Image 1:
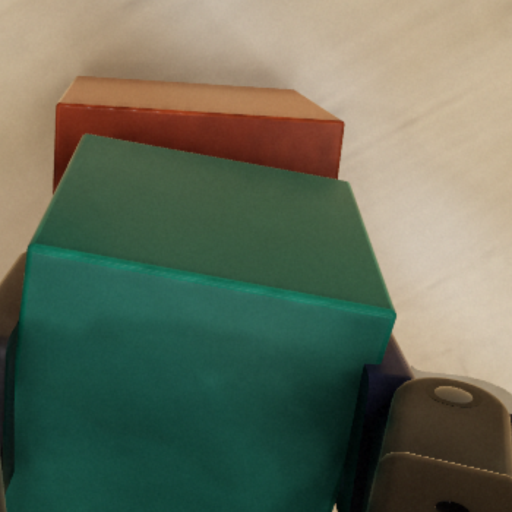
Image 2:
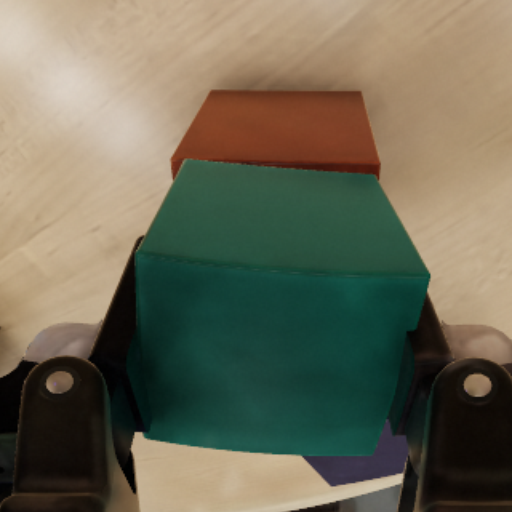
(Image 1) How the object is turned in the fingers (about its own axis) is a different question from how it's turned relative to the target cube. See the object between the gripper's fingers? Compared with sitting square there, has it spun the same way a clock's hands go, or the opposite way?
It has spun the same way as a clock's hands, by 5.7°.
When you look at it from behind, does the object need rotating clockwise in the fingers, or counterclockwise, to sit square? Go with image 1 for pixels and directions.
counterclockwise
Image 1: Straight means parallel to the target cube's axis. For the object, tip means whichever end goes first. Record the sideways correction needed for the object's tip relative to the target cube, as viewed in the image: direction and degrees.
Left, 6.6°
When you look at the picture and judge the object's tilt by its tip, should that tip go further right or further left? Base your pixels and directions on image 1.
The tip should go further left.
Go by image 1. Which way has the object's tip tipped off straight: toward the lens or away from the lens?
Toward the lens, by 7.5°.
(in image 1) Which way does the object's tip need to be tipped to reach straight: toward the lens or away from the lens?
Away from the lens, by 7.5°.
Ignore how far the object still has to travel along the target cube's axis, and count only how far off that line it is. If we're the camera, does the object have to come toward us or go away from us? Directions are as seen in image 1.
toward us
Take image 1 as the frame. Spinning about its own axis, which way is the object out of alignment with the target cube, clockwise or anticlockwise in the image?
It's out clockwise.
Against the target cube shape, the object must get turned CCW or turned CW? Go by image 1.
CCW
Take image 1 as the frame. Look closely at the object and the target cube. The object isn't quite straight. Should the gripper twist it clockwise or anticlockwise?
anticlockwise
